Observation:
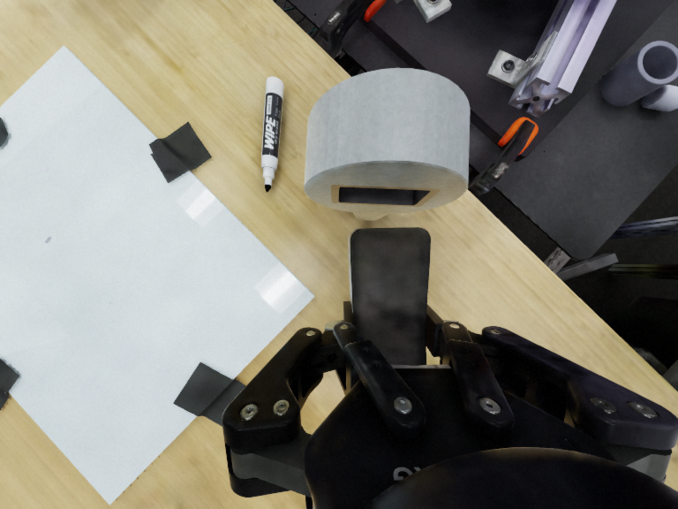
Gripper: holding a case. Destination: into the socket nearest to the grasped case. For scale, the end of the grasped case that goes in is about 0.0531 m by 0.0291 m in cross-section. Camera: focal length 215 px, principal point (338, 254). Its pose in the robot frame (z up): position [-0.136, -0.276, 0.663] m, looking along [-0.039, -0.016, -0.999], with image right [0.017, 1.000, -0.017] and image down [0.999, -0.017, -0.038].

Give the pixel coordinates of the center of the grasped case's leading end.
(386, 227)

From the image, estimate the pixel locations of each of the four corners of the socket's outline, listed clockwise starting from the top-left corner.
(337, 186), (432, 190), (414, 205), (338, 202)

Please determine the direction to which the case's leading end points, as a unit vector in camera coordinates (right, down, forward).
[-0.01, -1.00, -0.09]

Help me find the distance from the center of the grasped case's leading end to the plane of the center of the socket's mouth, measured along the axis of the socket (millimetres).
20.4 mm

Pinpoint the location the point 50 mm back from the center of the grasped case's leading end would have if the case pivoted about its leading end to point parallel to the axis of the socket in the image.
(383, 299)

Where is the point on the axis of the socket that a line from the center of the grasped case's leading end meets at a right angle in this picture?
(379, 226)

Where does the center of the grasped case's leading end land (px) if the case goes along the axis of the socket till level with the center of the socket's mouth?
(387, 198)

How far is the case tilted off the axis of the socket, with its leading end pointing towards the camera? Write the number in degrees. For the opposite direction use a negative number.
+8

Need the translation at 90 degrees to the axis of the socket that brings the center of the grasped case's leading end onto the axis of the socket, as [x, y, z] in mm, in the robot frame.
[-0.3, -5.3, 1.1]

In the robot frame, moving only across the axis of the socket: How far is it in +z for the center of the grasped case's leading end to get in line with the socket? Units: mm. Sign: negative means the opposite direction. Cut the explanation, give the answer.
+1.1

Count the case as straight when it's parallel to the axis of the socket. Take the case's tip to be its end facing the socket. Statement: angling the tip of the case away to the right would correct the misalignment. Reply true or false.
true

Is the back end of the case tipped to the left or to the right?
right

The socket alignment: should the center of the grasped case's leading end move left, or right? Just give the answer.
left

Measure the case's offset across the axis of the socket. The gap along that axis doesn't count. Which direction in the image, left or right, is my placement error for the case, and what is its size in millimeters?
Right, 5.0 mm

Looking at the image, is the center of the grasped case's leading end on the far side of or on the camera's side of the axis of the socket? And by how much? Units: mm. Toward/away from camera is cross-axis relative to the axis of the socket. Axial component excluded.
Unclear from this view: probably between 0.0 mm and 10.0 mm to the far side. A closer look or another angle would help.

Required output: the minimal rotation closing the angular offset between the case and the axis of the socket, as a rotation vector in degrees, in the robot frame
[0, -7, -3]

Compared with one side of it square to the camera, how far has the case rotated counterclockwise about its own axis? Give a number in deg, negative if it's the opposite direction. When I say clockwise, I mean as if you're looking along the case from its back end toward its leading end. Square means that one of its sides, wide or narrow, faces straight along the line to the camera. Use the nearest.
-11

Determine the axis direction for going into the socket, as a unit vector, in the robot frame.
[-1.00, 0.07, 0.00]
